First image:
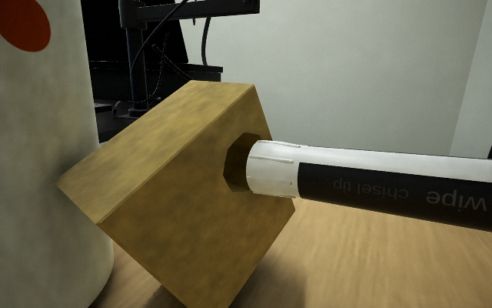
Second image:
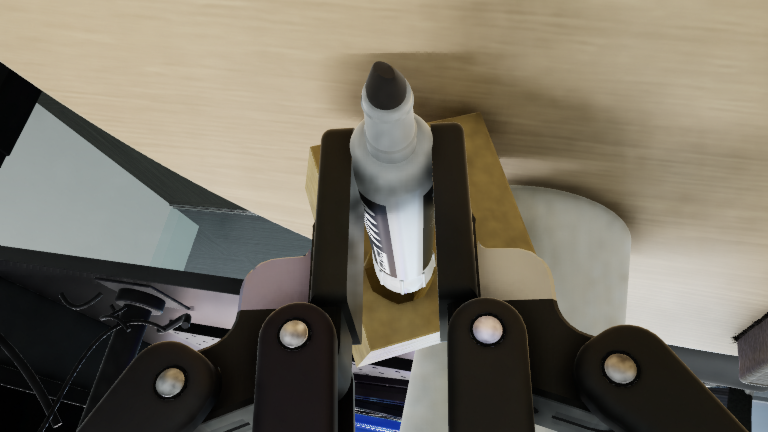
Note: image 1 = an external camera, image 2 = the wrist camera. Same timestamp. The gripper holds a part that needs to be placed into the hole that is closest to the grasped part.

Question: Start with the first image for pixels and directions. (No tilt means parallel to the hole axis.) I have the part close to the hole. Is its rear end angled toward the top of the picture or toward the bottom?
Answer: Top
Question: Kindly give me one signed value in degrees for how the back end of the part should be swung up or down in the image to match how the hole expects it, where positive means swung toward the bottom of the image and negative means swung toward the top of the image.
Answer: +9°
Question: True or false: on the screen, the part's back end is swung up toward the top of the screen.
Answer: True
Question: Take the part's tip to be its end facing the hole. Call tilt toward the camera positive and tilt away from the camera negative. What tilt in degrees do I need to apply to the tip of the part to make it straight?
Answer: -8°
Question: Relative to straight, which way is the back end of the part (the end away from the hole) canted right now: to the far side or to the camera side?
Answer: Far side
